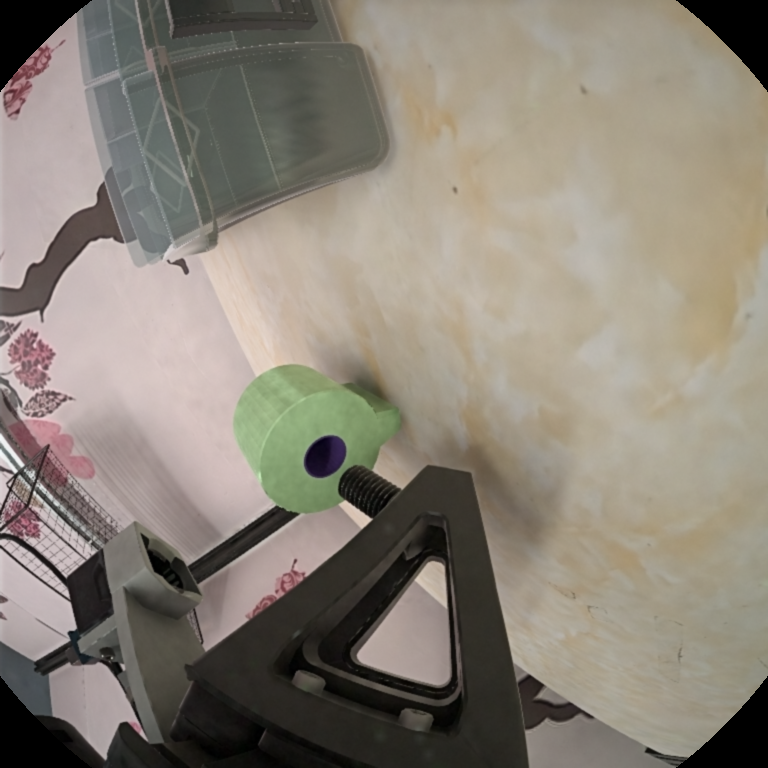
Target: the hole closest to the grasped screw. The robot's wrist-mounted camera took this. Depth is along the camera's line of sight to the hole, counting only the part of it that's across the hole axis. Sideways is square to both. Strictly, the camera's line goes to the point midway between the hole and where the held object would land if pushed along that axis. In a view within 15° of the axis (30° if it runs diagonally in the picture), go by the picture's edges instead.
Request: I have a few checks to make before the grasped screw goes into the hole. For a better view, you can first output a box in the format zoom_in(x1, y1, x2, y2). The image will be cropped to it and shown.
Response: zoom_in(280, 390, 470, 580)
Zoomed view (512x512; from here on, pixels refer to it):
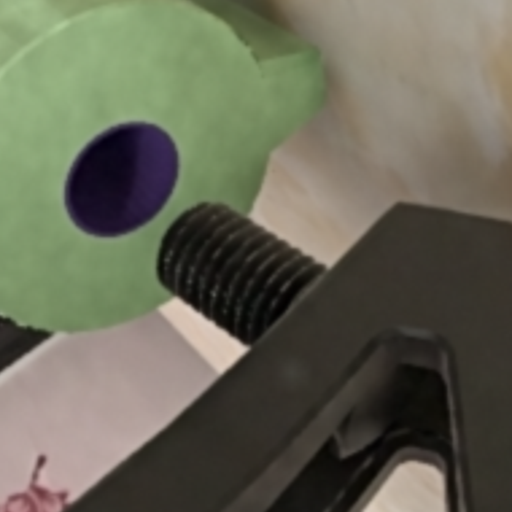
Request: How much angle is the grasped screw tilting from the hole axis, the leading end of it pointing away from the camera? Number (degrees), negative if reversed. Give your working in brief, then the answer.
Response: If it were straight, the grasped screw would be seen about 47° from end-on
It's seen about 58° from end-on
Its back end leans 58 - 47 = 11° away from the camera, so its leading end points toward the camera
=> -11
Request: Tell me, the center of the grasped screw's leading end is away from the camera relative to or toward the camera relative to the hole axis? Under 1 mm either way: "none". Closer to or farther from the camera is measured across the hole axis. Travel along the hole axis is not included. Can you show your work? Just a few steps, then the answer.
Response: Leading end at [187, 243], hole at [123, 181]
Gap along the axis ≈ 12.3 mm
Pushed straight in, it lands at [141, 199]
Its miss has a component of 25.7 px away from the camera
Scale that way ≈ 5.33 px/mm
Offset = 25.7 / 5.33 = 4.8 mm
=> Away
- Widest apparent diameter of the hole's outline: 118 px
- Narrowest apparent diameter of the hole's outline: 89 px
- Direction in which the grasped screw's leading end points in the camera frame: [-0.76, -0.33, 0.57]
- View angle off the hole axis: 41°
